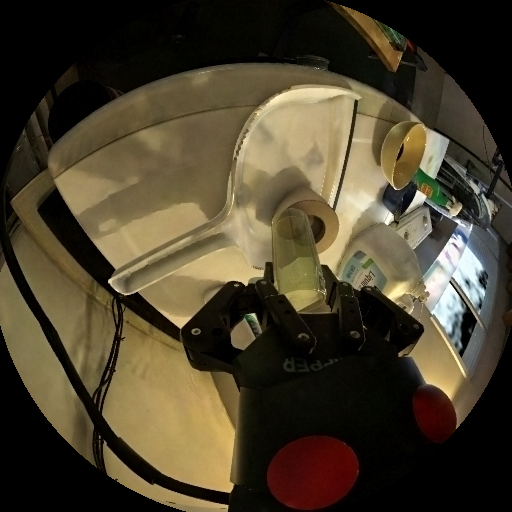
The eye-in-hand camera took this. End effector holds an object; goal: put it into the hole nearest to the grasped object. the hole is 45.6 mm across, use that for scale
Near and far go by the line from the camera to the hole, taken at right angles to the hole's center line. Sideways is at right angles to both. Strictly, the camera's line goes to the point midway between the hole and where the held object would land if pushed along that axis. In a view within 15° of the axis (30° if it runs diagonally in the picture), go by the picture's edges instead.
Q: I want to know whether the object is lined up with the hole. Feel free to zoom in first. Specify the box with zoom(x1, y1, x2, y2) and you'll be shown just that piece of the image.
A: zoom(190, 170, 370, 350)
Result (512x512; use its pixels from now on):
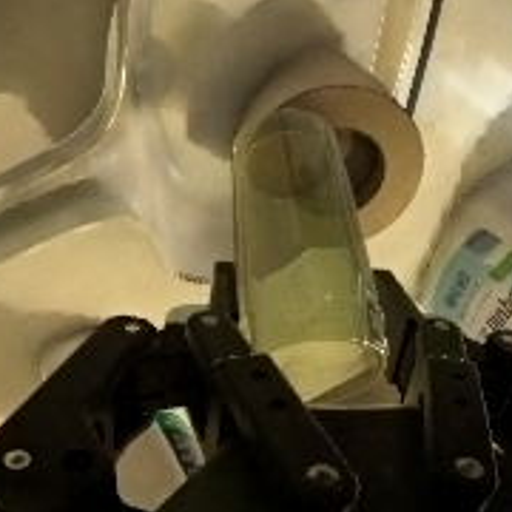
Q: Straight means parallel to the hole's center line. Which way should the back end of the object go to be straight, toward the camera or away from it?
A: Toward the camera, by 9°.
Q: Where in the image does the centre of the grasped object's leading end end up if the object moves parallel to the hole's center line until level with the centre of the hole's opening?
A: [283, 146]
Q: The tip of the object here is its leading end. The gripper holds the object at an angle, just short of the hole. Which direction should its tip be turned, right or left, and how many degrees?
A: Left, 5 degrees
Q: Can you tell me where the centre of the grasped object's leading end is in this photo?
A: [285, 151]
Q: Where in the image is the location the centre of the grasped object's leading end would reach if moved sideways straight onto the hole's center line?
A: [338, 180]
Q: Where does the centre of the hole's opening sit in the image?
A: [336, 174]
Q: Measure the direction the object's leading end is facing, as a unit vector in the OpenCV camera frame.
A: [0.04, -0.74, 0.67]
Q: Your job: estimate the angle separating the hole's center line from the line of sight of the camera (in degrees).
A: 33 degrees
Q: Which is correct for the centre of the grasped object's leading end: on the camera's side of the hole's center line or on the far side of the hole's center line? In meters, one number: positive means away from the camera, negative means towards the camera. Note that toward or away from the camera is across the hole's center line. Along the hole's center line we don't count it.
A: -0.021
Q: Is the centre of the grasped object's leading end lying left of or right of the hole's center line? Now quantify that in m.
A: Left, 0.018 m
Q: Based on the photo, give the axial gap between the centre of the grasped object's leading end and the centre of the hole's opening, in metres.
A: 0.005 m
